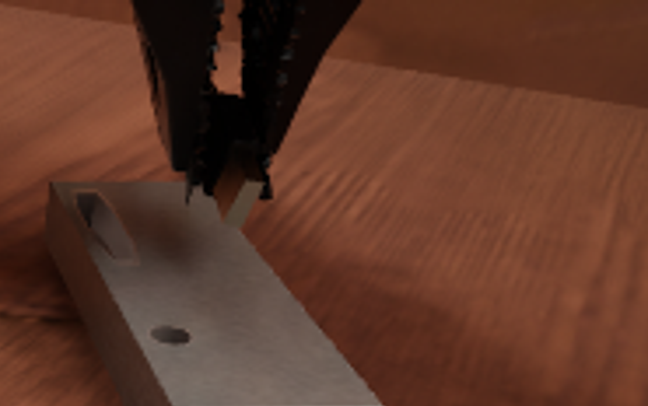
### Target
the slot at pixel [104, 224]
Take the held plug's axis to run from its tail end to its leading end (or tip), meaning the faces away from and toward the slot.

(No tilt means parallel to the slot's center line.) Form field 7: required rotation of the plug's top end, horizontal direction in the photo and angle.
Left, 13.6°

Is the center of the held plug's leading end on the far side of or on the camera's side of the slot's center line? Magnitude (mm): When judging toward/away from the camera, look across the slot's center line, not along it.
Can't tell exactly from this view: probably between 14 mm to the camera's side and 3 mm to the camera's side. A closer look or another angle would help.

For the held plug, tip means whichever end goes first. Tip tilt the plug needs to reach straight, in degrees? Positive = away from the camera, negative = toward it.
-13.9°

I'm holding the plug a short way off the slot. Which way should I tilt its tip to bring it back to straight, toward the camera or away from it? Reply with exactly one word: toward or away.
toward

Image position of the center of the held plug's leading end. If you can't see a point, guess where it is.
(208, 172)

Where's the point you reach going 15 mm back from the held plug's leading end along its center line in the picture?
(236, 116)

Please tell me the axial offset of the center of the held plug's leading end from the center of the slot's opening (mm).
18 mm

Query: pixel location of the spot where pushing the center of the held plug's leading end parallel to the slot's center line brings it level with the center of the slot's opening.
(194, 244)

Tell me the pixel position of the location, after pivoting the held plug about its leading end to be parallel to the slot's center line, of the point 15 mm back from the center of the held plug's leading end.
(221, 106)
